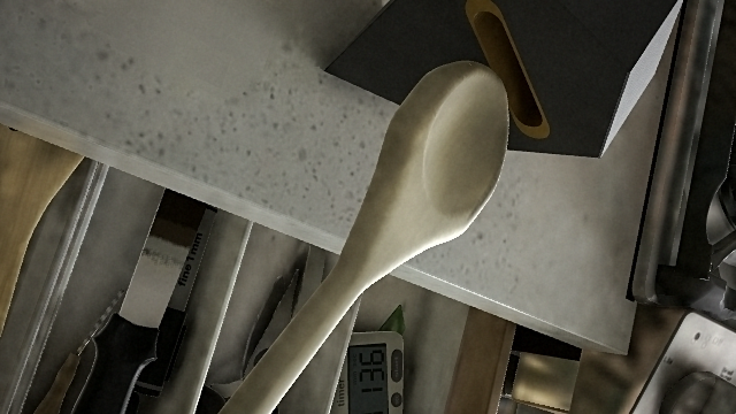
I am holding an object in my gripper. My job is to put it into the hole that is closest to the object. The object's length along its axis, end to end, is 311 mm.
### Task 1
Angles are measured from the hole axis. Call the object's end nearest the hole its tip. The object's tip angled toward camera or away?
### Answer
away

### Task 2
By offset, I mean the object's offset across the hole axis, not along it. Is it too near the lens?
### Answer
No
